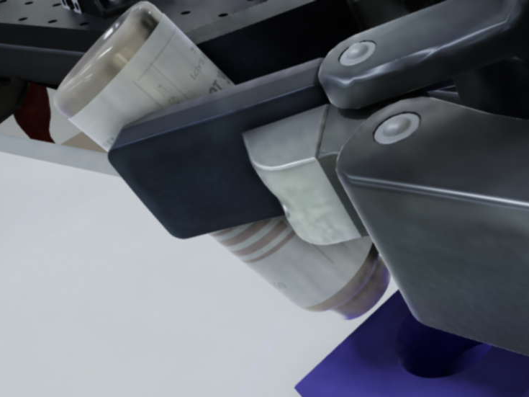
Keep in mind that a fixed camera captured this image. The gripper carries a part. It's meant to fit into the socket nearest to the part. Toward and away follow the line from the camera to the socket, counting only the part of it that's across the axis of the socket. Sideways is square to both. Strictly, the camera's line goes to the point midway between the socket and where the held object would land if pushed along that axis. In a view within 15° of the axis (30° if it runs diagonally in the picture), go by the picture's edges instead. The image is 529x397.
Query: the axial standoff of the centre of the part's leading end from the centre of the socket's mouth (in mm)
11.0
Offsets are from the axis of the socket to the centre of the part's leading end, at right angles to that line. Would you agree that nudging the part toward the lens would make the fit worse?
No
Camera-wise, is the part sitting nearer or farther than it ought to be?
farther
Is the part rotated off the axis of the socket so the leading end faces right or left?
Right
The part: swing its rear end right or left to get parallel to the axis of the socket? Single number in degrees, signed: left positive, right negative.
-9
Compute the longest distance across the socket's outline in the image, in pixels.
118
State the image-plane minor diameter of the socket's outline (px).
81
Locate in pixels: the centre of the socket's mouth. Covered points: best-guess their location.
(447,329)
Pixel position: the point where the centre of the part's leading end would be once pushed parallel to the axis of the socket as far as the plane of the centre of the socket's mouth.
(385,320)
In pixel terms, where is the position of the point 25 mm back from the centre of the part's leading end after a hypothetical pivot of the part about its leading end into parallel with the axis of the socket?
(300,207)
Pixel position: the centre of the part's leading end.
(361,289)
